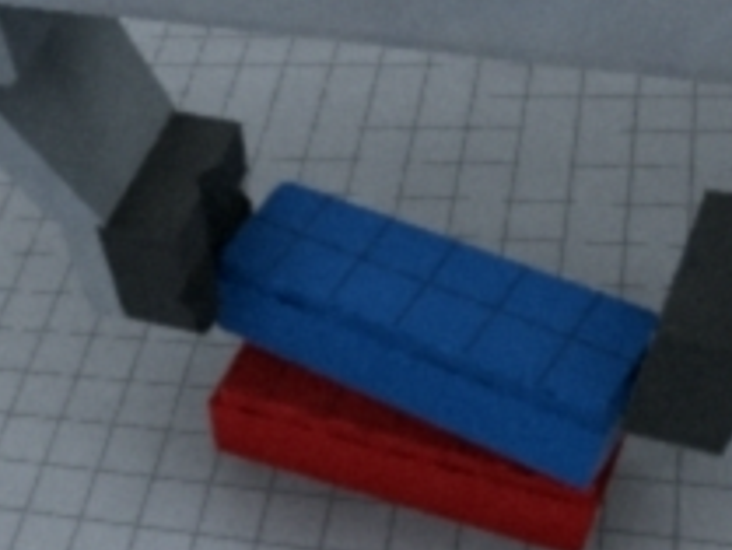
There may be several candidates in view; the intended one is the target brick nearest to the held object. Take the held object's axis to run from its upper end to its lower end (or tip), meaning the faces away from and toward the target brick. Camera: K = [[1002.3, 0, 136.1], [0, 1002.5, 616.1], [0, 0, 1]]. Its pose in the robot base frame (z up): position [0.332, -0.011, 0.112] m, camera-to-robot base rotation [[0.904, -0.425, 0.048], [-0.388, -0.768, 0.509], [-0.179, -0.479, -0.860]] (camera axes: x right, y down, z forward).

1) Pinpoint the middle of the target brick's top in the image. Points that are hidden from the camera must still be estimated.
(412, 393)
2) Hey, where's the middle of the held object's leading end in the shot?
(421, 353)
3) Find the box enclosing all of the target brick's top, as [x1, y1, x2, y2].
[212, 309, 631, 494]
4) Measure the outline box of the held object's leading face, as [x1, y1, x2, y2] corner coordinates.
[216, 239, 656, 491]
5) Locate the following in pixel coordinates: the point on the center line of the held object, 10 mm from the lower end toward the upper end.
(426, 293)
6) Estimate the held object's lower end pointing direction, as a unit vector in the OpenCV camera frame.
[0.21, 0.41, 0.89]
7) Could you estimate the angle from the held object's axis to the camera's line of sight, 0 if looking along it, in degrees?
39
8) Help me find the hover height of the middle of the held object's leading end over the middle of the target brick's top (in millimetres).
4
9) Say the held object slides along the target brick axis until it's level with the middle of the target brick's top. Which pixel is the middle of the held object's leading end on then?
(419, 376)
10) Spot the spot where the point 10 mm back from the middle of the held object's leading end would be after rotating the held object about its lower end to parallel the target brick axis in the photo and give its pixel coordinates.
(427, 288)
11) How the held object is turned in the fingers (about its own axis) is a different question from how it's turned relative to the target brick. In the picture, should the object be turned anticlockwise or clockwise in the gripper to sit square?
anticlockwise
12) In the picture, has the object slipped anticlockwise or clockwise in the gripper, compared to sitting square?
clockwise
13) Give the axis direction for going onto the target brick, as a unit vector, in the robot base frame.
[0.00, 0.00, -1.00]
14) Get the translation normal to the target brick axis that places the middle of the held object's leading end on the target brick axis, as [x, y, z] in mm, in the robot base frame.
[-2.1, -1.9, 0.0]
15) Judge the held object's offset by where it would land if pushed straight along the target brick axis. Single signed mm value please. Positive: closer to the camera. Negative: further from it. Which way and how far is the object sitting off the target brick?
-3
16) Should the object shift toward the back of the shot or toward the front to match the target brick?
Toward the front
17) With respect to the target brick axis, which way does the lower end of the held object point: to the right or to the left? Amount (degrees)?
1° right
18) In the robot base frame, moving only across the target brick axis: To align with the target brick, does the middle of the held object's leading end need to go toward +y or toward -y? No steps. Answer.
-y
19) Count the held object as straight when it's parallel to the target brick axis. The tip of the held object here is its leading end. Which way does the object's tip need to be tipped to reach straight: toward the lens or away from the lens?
Toward the lens, by 4°.
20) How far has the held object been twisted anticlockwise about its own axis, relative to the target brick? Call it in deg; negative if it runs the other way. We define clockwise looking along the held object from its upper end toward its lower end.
-10
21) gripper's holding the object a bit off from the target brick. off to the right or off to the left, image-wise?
to the right
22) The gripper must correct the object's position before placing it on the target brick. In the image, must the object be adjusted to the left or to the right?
To the left
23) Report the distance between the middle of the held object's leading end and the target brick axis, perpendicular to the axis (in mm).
3
